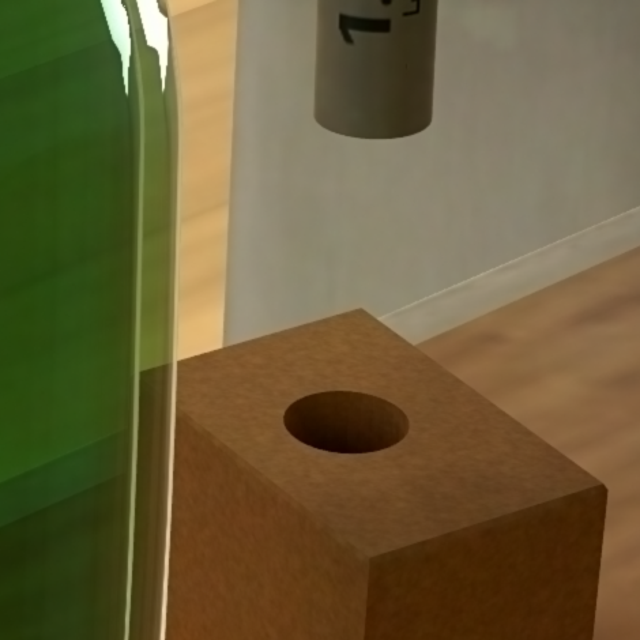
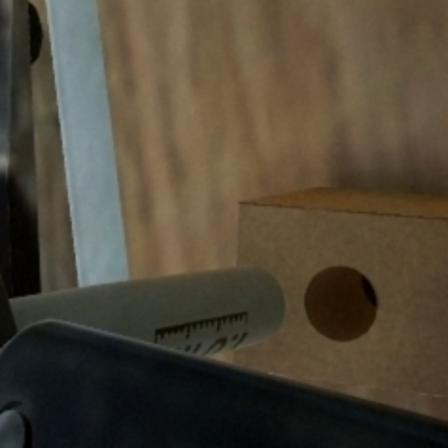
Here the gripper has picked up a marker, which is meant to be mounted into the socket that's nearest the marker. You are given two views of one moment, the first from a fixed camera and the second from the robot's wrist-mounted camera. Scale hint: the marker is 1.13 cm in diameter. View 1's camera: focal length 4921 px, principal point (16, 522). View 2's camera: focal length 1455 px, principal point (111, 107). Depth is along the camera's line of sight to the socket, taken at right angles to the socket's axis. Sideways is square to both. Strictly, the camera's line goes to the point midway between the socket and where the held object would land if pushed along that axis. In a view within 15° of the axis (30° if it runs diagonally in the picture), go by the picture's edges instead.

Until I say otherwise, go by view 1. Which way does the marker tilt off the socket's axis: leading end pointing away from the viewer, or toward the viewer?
toward

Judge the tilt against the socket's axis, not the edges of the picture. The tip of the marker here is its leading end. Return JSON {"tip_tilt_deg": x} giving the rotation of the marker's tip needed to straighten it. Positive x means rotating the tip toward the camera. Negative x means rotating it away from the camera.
{"tip_tilt_deg": -6}

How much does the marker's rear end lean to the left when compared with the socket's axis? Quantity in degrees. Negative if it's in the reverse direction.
1

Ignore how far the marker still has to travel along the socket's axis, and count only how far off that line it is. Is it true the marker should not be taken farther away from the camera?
Yes

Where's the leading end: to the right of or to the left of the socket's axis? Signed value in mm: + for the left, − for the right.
-0.4

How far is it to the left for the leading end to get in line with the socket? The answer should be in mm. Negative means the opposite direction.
0.4

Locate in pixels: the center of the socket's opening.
(346, 421)

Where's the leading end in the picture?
(372, 118)

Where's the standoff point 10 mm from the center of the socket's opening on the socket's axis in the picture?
(352, 330)

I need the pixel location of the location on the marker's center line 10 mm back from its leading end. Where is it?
(377, 17)

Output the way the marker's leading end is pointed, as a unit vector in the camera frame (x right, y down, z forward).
[-0.01, 0.90, 0.43]

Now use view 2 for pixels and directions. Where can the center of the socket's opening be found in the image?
(340, 303)

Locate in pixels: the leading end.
(250, 304)

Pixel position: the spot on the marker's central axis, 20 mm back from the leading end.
(180, 316)

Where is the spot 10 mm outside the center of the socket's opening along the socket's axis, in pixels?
(320, 312)

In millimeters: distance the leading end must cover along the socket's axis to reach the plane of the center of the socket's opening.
29.8 mm

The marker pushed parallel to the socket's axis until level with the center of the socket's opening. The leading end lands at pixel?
(318, 279)

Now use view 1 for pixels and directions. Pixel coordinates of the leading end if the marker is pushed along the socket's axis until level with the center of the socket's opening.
(352, 396)
